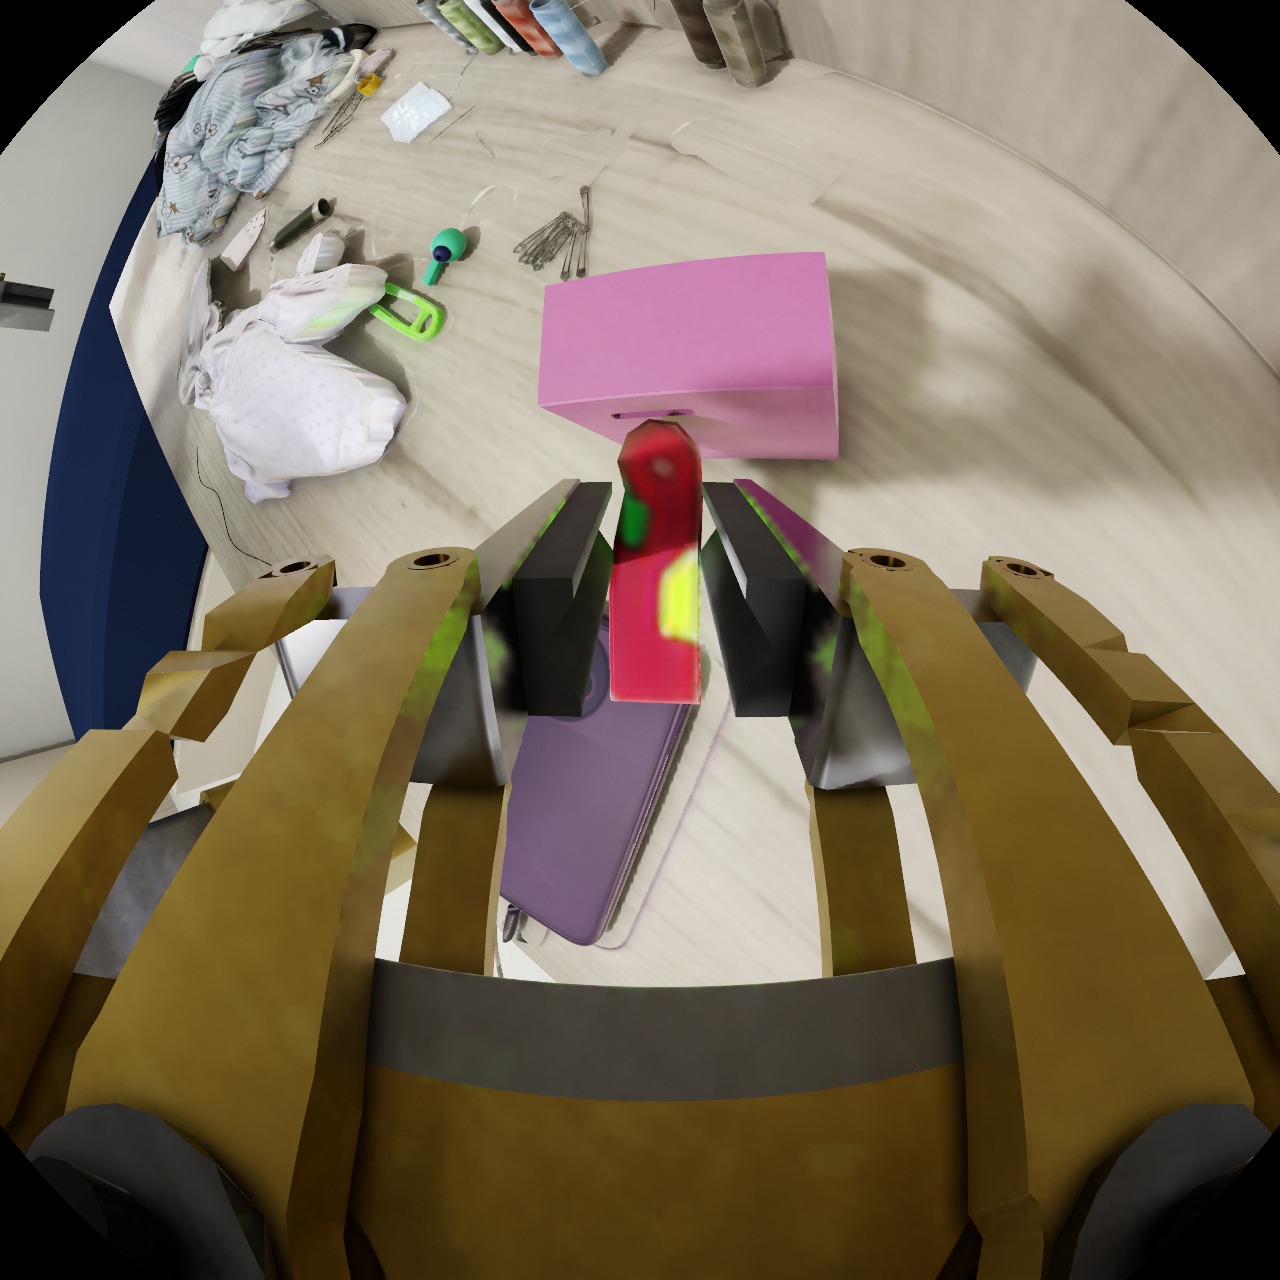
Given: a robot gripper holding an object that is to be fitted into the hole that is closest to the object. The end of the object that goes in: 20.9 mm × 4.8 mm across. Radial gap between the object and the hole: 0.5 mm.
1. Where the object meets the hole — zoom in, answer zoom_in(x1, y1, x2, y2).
zoom_in(360, 310, 840, 790)
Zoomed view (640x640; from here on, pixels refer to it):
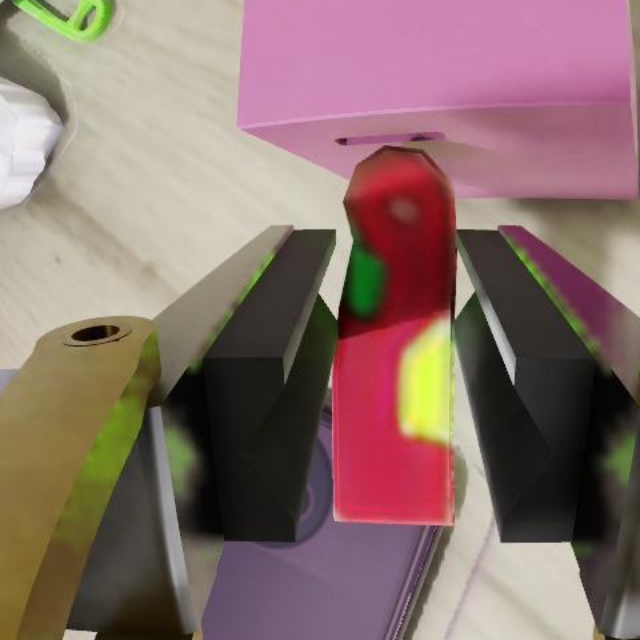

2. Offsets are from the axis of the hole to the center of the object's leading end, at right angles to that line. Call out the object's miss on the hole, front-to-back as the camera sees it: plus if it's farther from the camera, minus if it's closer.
-4.2 mm

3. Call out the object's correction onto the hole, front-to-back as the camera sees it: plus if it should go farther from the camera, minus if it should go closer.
+4.2 mm

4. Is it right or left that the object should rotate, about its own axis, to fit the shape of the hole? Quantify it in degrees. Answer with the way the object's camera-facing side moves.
18° left

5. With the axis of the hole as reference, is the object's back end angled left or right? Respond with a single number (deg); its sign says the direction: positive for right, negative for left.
1

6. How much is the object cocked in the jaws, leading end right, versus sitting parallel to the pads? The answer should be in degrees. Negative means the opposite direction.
0

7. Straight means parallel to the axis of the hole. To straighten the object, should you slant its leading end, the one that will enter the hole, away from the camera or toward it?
away

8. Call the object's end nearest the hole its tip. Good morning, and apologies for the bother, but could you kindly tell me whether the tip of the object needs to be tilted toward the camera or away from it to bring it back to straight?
Away

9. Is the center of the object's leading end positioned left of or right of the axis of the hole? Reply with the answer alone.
Right

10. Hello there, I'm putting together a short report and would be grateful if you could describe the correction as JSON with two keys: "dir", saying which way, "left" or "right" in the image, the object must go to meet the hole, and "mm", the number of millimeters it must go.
{"dir": "left", "mm": 1.9}

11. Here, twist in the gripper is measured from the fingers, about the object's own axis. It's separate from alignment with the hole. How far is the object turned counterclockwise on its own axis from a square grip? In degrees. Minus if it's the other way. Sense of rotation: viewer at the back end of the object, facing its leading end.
1

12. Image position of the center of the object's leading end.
(399, 146)

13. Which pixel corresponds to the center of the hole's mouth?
(389, 138)

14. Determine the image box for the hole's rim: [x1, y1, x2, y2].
[335, 131, 445, 145]

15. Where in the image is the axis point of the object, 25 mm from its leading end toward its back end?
(399, 282)

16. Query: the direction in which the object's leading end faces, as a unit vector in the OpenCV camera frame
[0.00, -0.96, -0.27]

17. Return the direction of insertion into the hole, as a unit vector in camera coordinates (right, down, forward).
[0.02, -0.99, -0.15]

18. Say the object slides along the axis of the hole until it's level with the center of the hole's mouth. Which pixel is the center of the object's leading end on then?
(400, 133)

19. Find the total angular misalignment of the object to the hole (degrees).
7
